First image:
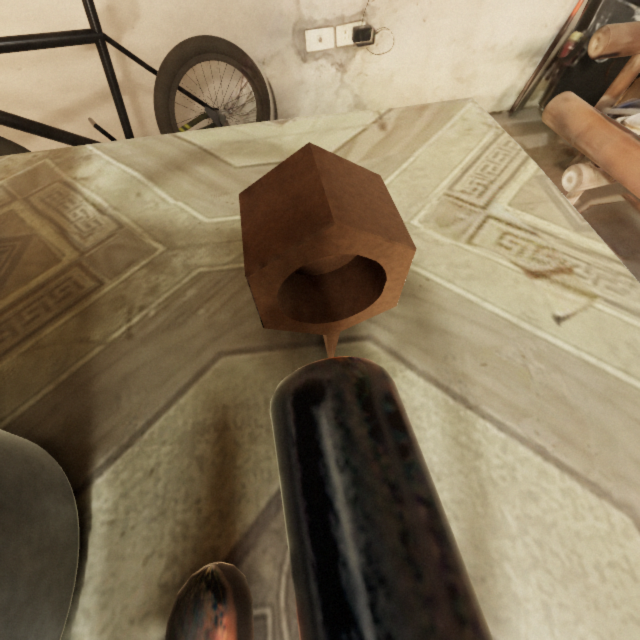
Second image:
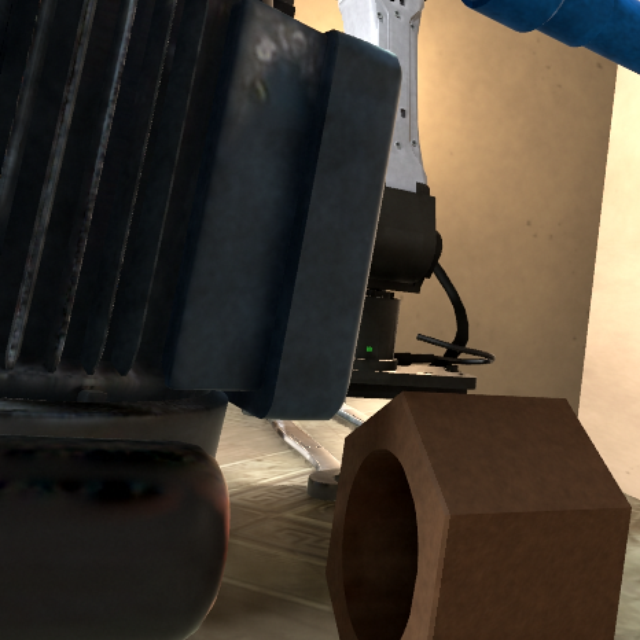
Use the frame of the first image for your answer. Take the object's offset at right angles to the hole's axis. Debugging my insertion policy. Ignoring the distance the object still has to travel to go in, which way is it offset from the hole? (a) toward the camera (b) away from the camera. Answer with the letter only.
a
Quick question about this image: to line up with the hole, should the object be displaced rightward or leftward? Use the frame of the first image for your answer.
It should be displaced rightward.
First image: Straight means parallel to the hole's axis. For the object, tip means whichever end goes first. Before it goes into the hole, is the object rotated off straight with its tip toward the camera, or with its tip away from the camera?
It's rotated with its tip away from the camera.
